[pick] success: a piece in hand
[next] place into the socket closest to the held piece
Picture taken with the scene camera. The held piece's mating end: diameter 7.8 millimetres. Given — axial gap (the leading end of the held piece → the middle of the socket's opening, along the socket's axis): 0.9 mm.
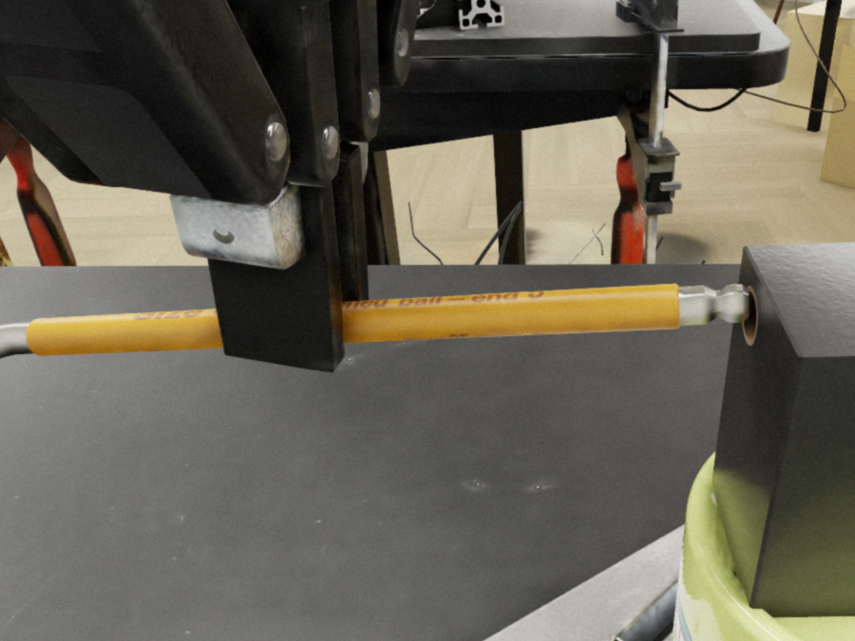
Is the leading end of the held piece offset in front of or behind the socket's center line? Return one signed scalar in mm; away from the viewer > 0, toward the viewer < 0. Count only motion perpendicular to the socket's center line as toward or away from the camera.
-3.1
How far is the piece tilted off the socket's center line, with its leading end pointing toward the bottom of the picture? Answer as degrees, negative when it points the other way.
-1.1
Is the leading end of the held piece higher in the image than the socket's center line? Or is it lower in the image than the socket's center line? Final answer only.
higher
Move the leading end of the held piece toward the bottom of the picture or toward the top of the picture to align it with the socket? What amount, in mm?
2.2 mm down
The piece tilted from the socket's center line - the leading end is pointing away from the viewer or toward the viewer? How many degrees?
10.6° toward
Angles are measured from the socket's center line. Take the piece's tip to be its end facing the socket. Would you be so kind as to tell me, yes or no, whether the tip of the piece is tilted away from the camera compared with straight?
No
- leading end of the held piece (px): (748, 302)
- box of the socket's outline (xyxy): [743, 291, 756, 340]
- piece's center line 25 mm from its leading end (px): (600, 310)
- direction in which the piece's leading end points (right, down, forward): [0.98, -0.04, -0.22]
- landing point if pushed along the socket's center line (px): (754, 302)
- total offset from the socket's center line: 3.8 mm
